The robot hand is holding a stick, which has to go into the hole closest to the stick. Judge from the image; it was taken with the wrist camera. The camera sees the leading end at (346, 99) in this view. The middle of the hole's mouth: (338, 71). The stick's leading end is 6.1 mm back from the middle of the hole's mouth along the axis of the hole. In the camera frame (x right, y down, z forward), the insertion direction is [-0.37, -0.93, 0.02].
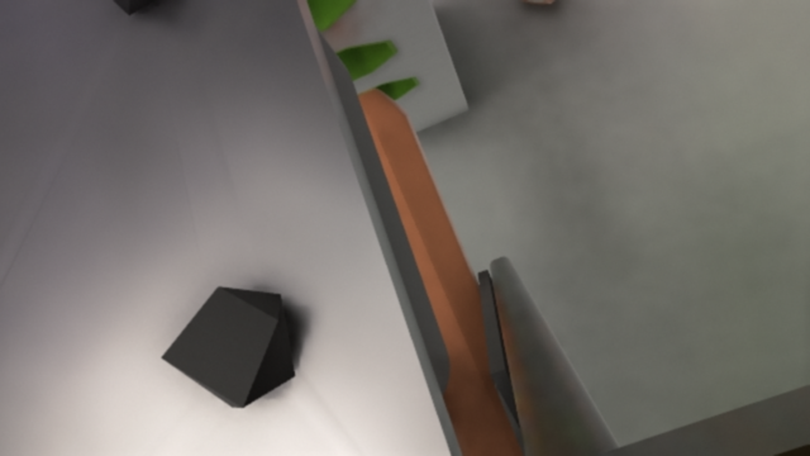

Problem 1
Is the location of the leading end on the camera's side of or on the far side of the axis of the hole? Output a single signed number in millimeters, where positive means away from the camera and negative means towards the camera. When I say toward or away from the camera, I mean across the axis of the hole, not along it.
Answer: -3.6
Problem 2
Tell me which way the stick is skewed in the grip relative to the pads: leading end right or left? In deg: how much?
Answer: 0 deg
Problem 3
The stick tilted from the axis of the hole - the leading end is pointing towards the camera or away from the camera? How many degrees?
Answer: 14 deg towards
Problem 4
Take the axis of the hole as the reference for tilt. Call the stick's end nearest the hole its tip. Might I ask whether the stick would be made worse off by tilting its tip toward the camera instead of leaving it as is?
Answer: Yes
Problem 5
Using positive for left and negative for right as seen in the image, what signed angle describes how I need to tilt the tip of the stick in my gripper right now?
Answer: -2°
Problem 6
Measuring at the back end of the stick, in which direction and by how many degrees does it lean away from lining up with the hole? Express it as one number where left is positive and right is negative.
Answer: -2°
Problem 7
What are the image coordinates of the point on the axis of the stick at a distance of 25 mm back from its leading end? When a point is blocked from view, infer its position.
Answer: (403, 229)
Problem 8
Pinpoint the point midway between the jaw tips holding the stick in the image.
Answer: (456, 343)
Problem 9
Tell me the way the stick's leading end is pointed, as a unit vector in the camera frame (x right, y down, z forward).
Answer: [-0.39, -0.89, -0.23]
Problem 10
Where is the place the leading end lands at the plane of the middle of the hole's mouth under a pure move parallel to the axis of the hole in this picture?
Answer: (333, 66)
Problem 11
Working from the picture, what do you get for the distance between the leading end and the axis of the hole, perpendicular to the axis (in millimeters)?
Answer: 3.6
